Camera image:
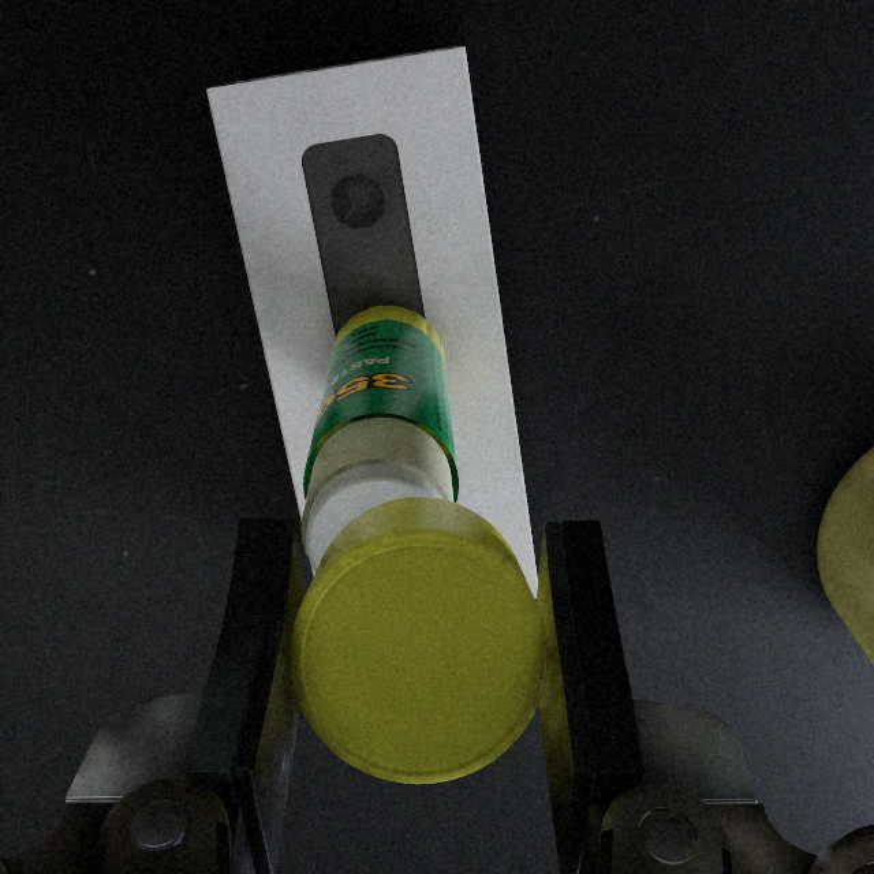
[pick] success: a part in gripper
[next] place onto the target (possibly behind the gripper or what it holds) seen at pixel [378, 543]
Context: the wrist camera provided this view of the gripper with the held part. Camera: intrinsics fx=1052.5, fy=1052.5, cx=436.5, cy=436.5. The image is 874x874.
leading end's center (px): (419, 602)
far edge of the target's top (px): (377, 608)
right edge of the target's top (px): (451, 544)
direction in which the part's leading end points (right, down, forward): [-0.02, -0.07, 1.00]
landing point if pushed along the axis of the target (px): (417, 515)
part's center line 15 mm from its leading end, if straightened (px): (420, 660)
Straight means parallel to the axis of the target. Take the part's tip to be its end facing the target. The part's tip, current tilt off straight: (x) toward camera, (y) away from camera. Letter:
y
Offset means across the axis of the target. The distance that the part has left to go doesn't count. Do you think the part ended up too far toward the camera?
Yes
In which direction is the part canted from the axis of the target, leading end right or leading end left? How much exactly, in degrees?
1° right
